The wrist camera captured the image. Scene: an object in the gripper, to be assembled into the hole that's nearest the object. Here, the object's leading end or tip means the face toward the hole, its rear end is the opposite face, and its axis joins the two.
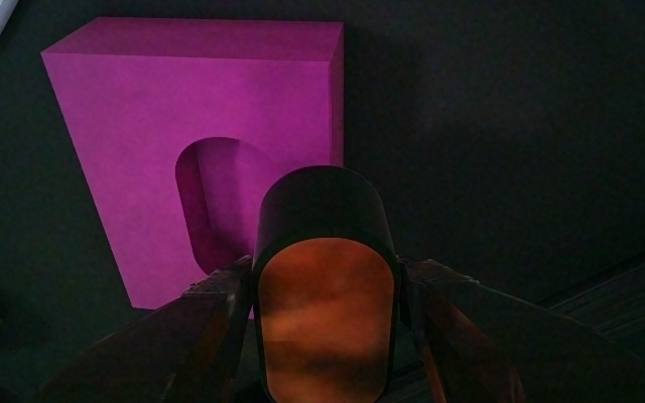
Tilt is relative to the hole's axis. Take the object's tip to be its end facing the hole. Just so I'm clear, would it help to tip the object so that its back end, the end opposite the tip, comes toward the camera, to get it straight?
No

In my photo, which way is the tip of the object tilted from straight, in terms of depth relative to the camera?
Away from the camera
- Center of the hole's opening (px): [236, 223]
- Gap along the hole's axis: 18.5 mm
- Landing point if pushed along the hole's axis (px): [329, 222]
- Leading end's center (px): [322, 259]
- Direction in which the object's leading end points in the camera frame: [-0.04, -0.52, 0.85]

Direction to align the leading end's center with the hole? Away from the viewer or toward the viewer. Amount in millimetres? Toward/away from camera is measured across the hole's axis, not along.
13.2 mm away

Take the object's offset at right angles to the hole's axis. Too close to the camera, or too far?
Too close.

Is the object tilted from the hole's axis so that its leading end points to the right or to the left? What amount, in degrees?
8° left
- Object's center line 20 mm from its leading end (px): [324, 303]
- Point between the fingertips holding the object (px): [323, 265]
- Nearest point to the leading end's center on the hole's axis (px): [220, 258]
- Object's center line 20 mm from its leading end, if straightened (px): [312, 307]
